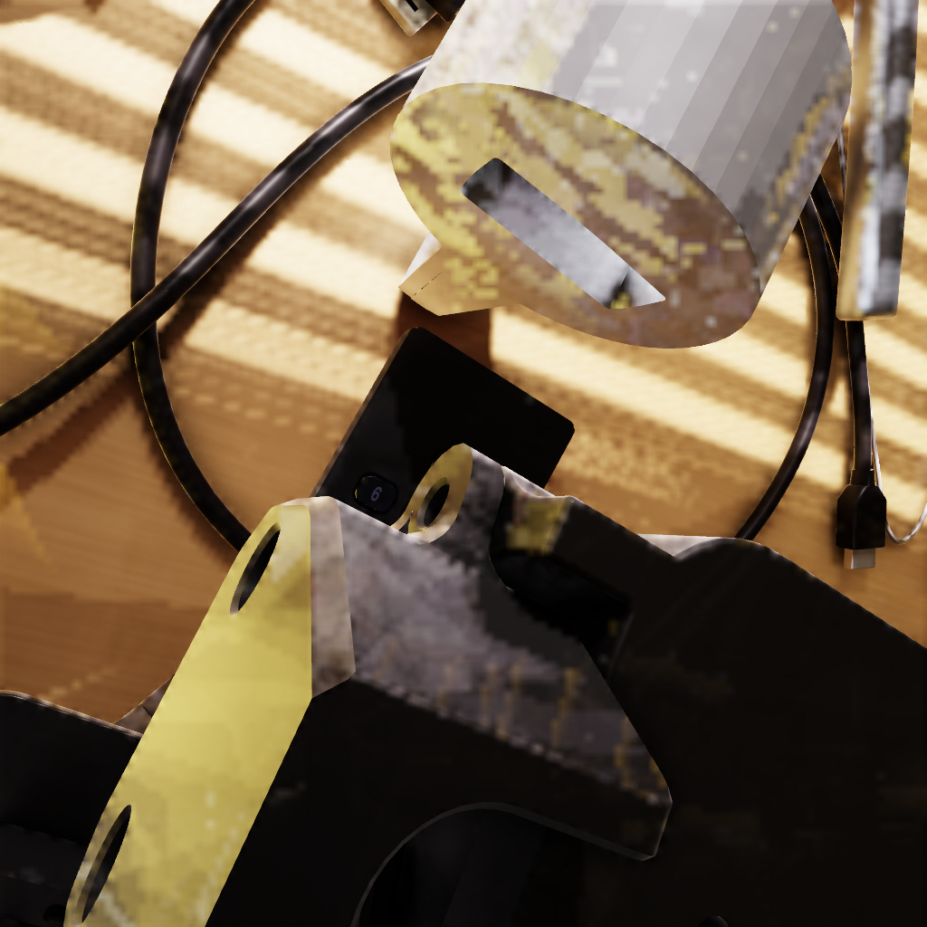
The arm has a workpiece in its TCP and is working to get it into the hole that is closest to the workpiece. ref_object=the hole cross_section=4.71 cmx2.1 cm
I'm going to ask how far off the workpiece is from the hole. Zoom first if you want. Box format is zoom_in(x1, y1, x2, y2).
zoom_in(380, 0, 900, 520)
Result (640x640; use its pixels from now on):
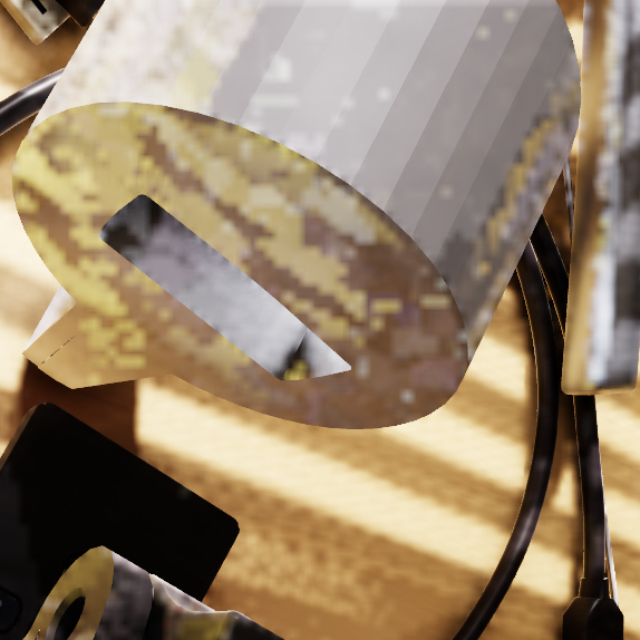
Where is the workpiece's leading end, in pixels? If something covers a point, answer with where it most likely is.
(134, 464)
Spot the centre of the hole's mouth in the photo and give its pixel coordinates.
(223, 299)
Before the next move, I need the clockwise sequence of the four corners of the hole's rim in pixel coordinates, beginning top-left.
(90, 231), (145, 190), (357, 368), (284, 384)
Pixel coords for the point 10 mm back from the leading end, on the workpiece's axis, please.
(108, 510)
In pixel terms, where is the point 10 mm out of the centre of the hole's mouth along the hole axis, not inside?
(197, 348)
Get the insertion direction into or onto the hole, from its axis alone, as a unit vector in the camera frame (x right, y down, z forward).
[0.46, -0.87, 0.15]
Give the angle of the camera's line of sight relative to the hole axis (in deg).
63
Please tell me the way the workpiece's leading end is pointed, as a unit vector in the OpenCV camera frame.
[0.48, -0.87, 0.07]
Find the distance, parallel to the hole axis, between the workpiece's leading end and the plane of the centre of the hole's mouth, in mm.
28.3 mm
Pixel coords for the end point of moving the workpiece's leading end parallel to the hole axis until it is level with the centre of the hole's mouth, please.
(201, 337)
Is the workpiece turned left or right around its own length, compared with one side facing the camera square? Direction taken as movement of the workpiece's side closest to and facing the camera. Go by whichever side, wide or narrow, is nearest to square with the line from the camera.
right
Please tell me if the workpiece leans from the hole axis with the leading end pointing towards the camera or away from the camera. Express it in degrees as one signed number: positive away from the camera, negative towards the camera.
-5
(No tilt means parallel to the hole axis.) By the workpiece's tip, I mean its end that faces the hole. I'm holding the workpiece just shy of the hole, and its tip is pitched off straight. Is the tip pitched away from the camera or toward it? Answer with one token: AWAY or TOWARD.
TOWARD
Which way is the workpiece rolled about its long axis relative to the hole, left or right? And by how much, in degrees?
6 deg left
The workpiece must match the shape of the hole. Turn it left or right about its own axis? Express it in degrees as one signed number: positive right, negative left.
6
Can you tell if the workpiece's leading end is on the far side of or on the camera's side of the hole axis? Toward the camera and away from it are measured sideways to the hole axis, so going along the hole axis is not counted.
far side
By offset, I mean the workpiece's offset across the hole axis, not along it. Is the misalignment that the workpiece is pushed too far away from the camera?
Yes
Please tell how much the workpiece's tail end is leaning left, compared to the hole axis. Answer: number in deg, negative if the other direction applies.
1
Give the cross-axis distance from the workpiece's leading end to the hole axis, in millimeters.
17.2
